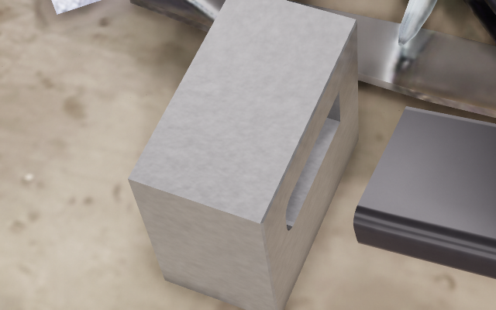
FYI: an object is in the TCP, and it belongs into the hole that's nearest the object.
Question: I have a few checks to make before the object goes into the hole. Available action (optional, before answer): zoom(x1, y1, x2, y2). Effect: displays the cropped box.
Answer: zoom(196, 10, 496, 310)
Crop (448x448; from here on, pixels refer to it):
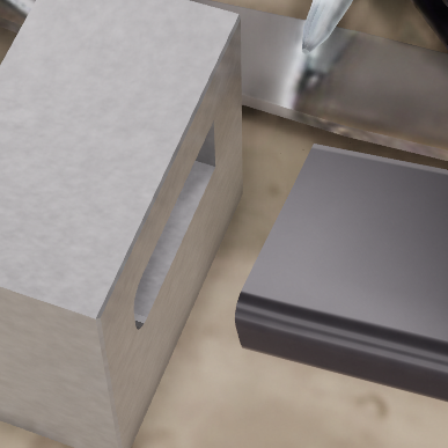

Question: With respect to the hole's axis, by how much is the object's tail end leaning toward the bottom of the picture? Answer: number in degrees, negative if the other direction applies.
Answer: -4

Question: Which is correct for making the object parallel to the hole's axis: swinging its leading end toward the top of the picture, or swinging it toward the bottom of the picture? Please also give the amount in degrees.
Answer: up, 4°

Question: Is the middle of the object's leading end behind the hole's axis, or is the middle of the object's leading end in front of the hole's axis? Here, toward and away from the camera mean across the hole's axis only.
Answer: in front

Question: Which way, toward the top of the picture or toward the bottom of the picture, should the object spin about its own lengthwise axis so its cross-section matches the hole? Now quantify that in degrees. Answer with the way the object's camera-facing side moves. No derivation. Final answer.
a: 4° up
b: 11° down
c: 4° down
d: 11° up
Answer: c

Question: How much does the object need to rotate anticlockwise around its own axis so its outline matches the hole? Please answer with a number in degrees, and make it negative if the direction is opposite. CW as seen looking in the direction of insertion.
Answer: +4

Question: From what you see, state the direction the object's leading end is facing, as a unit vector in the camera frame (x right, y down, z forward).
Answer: [-0.87, -0.20, 0.44]

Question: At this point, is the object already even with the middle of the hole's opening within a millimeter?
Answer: no

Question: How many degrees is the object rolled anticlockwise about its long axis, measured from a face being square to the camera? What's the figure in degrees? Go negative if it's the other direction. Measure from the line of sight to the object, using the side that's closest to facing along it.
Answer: -35

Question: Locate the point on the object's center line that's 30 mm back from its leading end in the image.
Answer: (429, 284)

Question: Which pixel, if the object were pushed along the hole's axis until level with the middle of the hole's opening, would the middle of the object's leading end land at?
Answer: (174, 216)

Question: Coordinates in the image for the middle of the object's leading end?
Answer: (279, 249)

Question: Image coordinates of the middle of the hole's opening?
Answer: (175, 228)

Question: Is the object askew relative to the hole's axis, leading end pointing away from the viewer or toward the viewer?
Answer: away

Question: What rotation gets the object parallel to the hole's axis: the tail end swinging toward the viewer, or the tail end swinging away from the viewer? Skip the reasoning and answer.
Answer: away

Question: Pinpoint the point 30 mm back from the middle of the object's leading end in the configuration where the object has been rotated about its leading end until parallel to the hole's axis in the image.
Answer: (431, 297)

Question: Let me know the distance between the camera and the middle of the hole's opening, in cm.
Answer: 32.7 cm
